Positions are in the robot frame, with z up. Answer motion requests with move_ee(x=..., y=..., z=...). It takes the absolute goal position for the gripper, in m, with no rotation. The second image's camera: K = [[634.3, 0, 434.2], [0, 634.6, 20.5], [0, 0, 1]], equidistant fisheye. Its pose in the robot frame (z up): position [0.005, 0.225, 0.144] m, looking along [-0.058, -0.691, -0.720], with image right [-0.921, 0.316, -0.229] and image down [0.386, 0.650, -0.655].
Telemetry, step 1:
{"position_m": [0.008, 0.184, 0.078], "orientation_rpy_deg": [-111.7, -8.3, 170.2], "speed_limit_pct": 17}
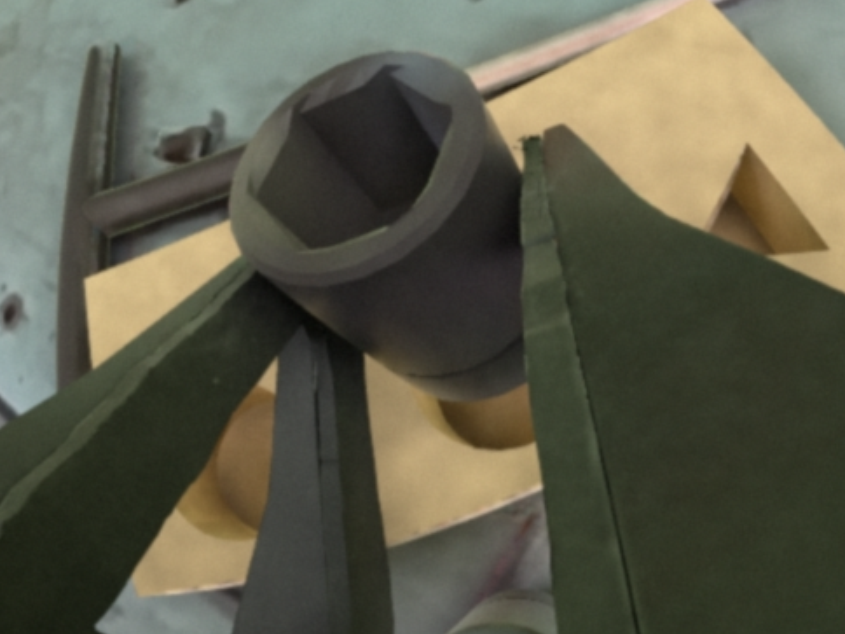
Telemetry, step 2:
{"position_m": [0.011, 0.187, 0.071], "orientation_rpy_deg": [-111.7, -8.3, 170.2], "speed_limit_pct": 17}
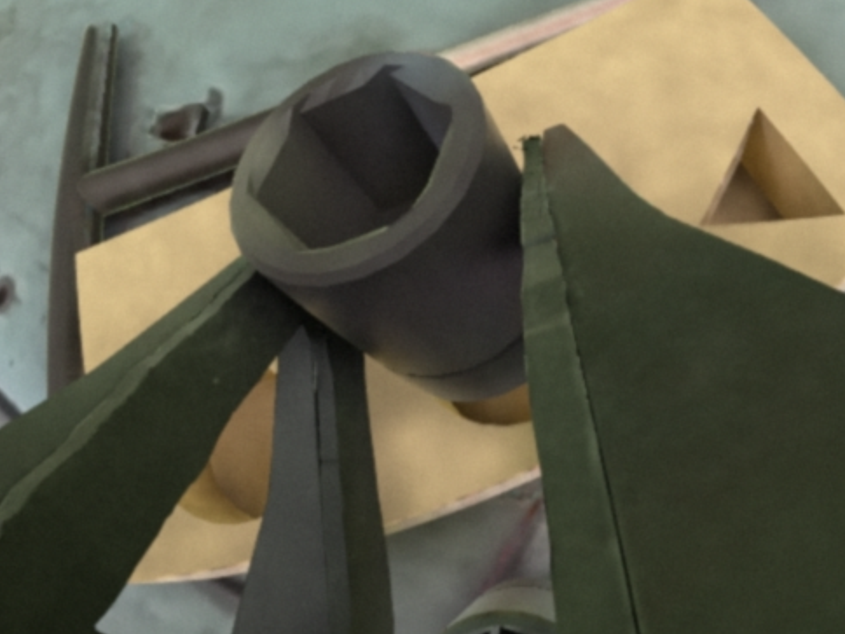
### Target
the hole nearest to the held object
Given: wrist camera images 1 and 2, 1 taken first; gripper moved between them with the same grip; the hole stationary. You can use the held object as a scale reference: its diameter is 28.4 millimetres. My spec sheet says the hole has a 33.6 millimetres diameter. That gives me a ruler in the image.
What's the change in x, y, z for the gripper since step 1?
[0.003, 0.003, -0.007]
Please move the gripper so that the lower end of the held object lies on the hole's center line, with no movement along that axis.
move_ee(x=0.010, y=0.185, z=0.071)
